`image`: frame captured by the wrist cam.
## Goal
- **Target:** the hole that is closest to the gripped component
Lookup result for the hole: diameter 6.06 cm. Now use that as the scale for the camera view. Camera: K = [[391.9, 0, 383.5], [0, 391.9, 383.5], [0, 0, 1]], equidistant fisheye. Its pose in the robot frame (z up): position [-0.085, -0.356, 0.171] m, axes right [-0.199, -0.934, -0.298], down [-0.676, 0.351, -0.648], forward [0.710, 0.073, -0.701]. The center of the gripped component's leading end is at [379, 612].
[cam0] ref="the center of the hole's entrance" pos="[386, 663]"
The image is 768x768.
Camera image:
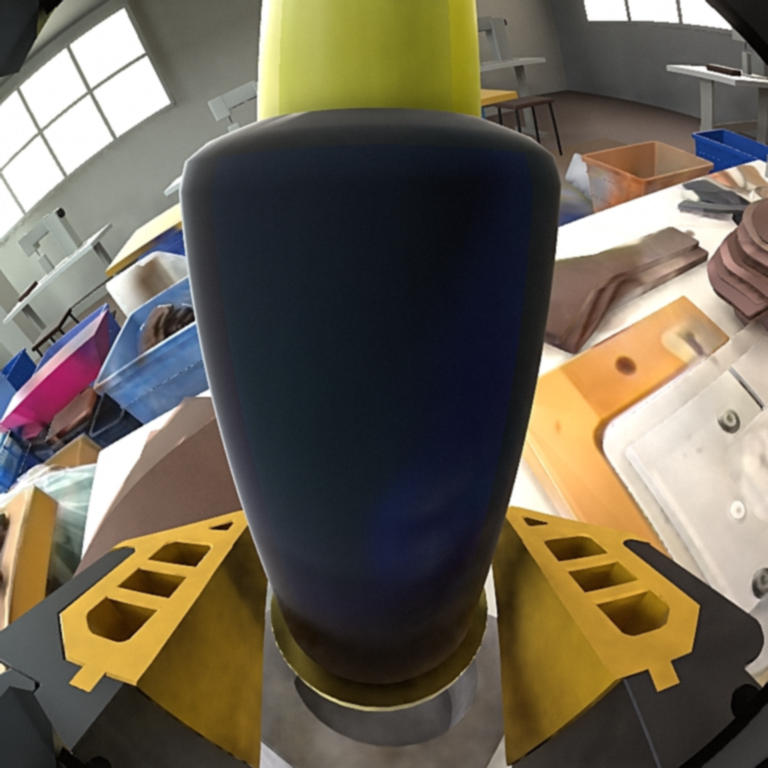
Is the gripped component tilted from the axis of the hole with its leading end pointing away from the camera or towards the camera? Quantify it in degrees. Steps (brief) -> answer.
If it were straight, the gripped component would be seen about 40° from end-on
It's seen about 20° from end-on
Its tail end leans 40 - 20 = 20° towards the camera, so its leading end points away from the camera
Answer: away, 20 degrees
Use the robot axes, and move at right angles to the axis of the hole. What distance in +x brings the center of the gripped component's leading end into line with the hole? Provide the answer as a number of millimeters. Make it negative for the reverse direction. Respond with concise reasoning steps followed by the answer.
Move right ≈ 6.8 mm, along [-0.46, -0.83, -0.31]
Move away from the camera ≈ -2.4 mm, along [0.80, -0.23, -0.56]
x: 6.8 × -0.46 + -2.4 × 0.8 = -5.0 mm
Answer: -5.0
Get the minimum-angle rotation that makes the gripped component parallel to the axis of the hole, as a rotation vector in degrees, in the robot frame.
[13, 16, 4]
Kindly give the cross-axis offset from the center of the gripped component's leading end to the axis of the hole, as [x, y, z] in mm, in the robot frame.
[-5.0, -5.1, -0.8]
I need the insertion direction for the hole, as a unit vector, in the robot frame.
[-0.39, 0.50, -0.77]
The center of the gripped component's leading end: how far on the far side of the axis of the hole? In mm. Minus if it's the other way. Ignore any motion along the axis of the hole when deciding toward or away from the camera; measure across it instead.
+2.4
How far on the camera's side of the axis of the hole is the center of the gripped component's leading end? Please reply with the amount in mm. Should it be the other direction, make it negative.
-2.4
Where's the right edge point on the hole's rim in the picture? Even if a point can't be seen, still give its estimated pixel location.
[477, 682]
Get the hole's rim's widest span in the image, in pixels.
188 px
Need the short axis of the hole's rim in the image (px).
147 px
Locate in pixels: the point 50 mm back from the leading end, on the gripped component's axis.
[376, 521]
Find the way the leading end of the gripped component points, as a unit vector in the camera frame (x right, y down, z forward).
[0.00, 0.81, 0.59]
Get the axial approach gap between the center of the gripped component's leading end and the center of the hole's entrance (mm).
22.5 mm
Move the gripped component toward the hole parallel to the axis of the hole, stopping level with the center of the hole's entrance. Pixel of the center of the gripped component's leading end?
[368, 652]
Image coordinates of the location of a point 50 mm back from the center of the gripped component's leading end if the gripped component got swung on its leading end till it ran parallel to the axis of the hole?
[414, 469]
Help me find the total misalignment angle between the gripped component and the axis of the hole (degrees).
21 degrees
